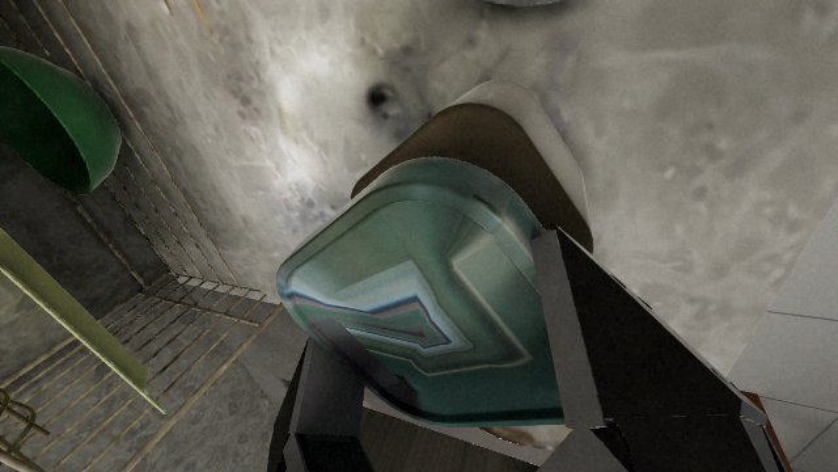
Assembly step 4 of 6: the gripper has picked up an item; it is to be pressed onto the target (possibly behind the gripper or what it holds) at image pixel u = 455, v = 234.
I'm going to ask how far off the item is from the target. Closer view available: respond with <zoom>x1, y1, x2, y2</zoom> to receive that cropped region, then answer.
<zoom>160, 0, 620, 460</zoom>
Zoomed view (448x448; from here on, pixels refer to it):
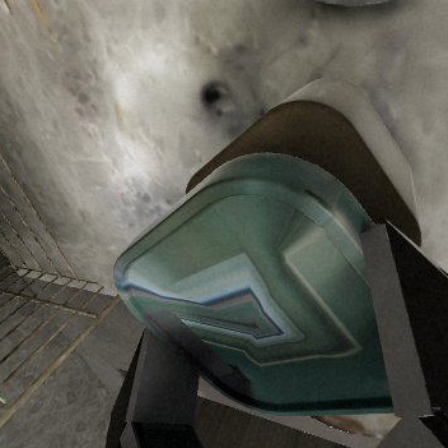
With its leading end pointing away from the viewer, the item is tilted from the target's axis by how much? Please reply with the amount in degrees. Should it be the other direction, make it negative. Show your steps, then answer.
Leading end at [266, 302]
10 mm back along its center line: [257, 323]
If it were straight, that would be at [256, 323]
The difference has a component of 0.1 px toward the viewer
At about 1.68 px/mm, that's 0.1 / 1.68 = 0.1 mm
Its back end leans asin(0.1 / 10) = 1° that way, so its leading end points away from the viewer
So: 1
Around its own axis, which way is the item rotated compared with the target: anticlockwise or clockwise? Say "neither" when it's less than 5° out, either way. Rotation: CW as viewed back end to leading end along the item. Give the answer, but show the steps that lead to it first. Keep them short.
Across its leading end, its midline runs from [175, 203] to [341, 382]
Matched to the target, that would run from [176, 202] to [339, 382]
So it's rolled about 1° anticlockwise
So: neither
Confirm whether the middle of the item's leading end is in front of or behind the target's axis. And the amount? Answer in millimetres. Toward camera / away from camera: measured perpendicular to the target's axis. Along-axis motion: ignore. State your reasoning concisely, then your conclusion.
Leading end at [266, 302], target at [287, 228]
Gap along the axis ≈ 39.3 mm
Pushed straight on, it lands at [294, 239]
Its miss has a component of 7.2 px away from the viewer
Scale that way ≈ 1.7 px/mm
Offset = 7.2 / 1.7 = 4.2 mm
So: 4.2 mm behind
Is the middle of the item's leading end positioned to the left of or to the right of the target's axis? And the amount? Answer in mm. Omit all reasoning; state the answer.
5.1 mm right
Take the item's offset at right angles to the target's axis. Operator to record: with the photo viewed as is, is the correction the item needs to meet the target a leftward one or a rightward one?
Leftward
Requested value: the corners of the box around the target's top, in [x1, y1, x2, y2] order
[183, 106, 420, 307]
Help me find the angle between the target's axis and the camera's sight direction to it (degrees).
38
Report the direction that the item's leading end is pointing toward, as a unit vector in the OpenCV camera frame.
[0.36, -0.56, 0.75]
